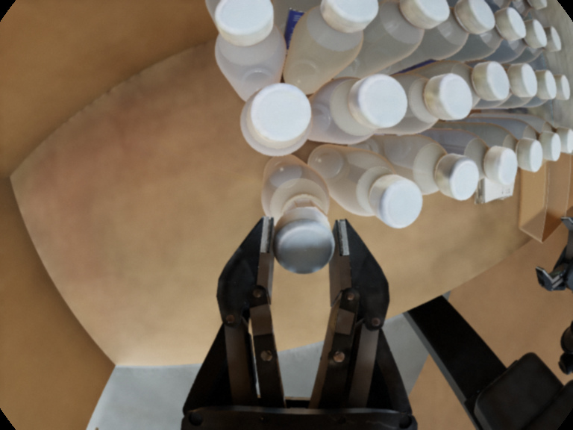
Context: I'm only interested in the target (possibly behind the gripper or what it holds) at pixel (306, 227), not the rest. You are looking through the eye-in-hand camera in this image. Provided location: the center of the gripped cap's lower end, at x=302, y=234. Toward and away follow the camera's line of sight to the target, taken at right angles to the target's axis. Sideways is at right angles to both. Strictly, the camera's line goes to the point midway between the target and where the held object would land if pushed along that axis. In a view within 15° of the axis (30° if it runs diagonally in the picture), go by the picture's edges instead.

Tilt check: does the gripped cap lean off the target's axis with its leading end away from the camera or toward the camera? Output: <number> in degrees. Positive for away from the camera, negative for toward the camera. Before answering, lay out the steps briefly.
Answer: If it were straight, the gripped cap would be seen about 25° from end-on
It's seen about 26° from end-on
Its back end leans 26 - 25 = 1° away from the camera, so its leading end points toward the camera
Answer: -1
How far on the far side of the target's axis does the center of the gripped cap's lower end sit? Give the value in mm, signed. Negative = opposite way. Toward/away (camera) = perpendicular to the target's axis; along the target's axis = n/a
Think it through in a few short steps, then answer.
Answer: Leading end at x=302, y=234, target at x=306, y=227
Gap along the axis ≈ 4.5 mm
Pushed straight on, it lands at x=301, y=231
Its miss has a component of 1.4 px away from the camera
Scale that way ≈ 1.57 px/mm
Offset = 1.4 / 1.57 = 0.9 mm
Answer: +0.9
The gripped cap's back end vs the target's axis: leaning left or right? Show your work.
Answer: Leading end at x=302, y=234
10 mm back along its center line: x=303, y=242
If it were straight, that would be at x=305, y=241
The difference has a component of 2.1 px left
At about 1.89 px/mm, that's 2.1 / 1.89 = 1.1 mm
Its back end leans asin(1.1 / 10) = 6° that way, so its leading end points right
Answer: left
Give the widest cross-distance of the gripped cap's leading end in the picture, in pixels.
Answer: 57 px
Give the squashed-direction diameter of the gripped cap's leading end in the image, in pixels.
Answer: 51 px
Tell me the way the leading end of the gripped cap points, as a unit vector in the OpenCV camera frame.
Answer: [0.02, -0.37, 0.93]
